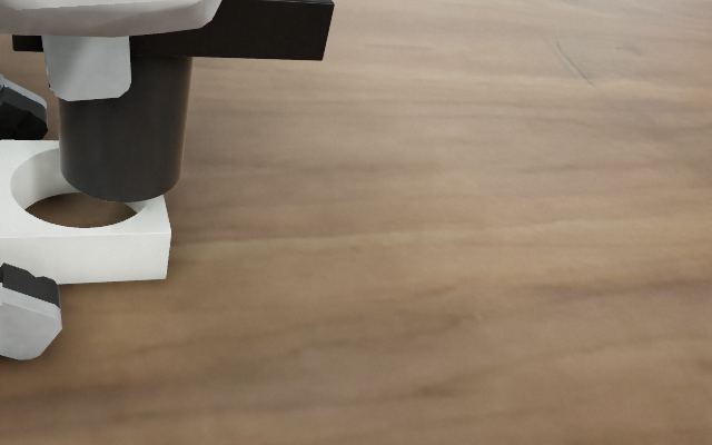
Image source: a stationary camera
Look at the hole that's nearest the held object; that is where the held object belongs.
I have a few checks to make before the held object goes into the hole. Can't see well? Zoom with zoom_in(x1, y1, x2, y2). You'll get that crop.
zoom_in(0, 0, 390, 390)
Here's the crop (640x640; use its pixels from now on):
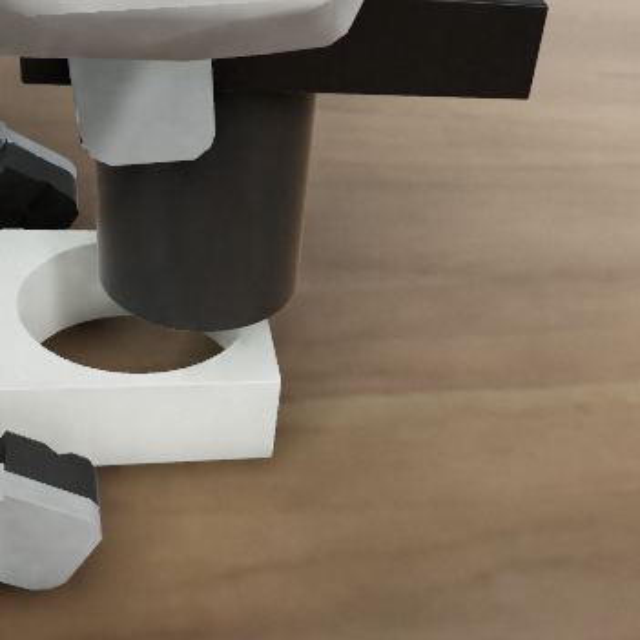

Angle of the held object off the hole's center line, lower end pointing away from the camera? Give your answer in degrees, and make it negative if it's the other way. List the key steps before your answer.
Lower end at (200, 273)
20 mm back along its center line: (203, 182)
If it were straight, that would be at (206, 182)
The difference has a component of 0.6 px closer to the camera
At about 3.01 px/mm, that's 0.6 / 3.01 = 0.2 mm
Its tail end leans asin(0.2 / 20) = 1° that way, so its lower end points farther from the camera
Final answer: 1
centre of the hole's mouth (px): (136, 302)
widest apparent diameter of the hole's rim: 232 px
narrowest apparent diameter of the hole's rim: 131 px
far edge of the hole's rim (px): (140, 240)
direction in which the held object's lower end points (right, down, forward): [-0.22, 0.76, 0.61]
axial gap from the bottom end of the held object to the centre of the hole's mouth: 7.6 mm
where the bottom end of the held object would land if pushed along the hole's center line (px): (197, 305)
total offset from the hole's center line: 11.2 mm
